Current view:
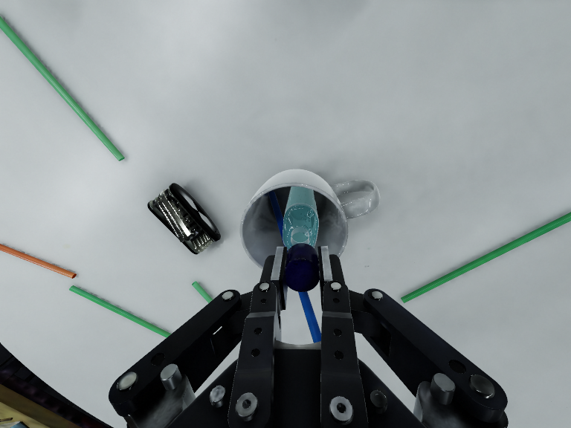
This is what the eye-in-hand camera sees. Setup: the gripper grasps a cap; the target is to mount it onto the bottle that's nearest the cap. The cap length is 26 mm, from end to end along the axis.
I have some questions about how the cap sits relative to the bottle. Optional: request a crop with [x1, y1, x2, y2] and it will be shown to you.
[250, 200, 350, 300]
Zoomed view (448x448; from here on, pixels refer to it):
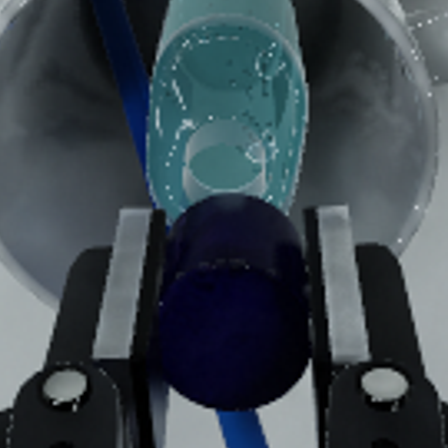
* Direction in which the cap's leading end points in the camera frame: [0.09, -0.27, 0.96]
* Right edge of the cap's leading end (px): (303, 260)
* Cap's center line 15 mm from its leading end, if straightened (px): (232, 311)
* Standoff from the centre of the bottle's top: 34.2 mm
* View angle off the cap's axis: 26°
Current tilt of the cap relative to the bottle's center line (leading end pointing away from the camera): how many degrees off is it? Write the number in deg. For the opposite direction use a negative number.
7
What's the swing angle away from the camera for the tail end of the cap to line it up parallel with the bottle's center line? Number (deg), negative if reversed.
7
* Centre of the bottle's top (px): (226, 156)
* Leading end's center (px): (233, 256)
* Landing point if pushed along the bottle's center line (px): (235, 159)
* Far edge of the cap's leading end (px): (231, 319)
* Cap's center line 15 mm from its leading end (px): (231, 301)
